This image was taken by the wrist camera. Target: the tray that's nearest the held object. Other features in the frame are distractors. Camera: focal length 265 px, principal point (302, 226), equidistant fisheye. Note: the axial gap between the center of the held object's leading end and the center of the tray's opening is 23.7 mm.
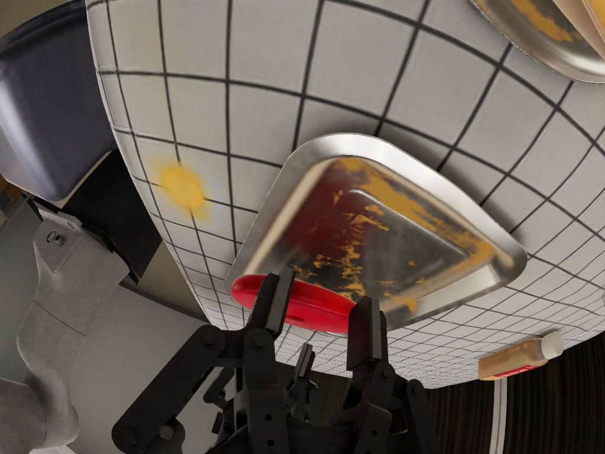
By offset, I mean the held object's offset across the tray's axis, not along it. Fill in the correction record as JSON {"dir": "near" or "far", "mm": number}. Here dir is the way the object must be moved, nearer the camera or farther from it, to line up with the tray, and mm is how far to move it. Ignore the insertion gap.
{"dir": "far", "mm": 21}
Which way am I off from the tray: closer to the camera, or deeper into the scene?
Closer to the camera.
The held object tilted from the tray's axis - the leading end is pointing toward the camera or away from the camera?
Toward
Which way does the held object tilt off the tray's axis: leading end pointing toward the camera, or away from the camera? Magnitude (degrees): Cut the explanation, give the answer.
Toward, 9°
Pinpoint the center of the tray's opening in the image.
(346, 291)
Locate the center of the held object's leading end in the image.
(299, 299)
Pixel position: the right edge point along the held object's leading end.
(362, 313)
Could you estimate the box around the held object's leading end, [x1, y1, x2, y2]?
[237, 272, 363, 318]
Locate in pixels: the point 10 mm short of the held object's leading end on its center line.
(295, 312)
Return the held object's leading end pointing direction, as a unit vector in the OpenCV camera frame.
[0.25, -0.84, 0.48]
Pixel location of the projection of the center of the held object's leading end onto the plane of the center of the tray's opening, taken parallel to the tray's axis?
(306, 272)
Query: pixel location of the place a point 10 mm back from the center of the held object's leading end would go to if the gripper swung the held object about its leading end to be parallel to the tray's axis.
(295, 311)
